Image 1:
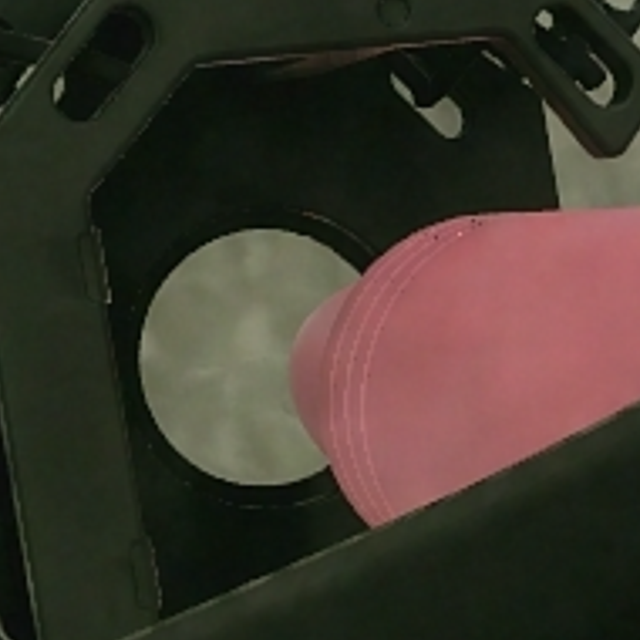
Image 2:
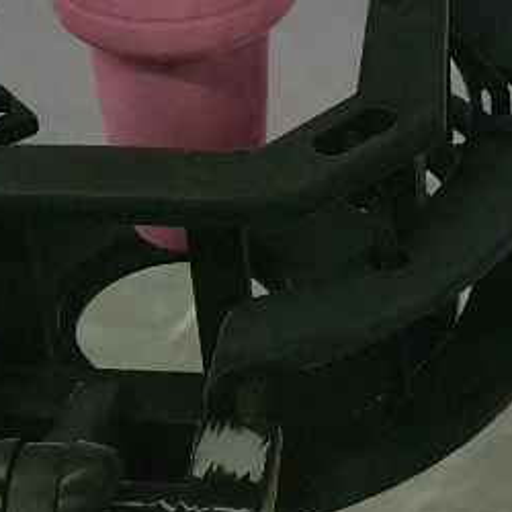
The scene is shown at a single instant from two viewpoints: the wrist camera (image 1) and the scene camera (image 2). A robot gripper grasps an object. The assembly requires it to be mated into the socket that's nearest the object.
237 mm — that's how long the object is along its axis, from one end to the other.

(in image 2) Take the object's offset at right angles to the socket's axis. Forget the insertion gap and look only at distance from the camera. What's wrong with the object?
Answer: Too far from the camera.
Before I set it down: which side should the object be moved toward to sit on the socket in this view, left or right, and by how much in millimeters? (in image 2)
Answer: Left, 4 millimeters
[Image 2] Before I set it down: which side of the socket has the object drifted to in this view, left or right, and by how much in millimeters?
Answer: Right, 4 millimeters
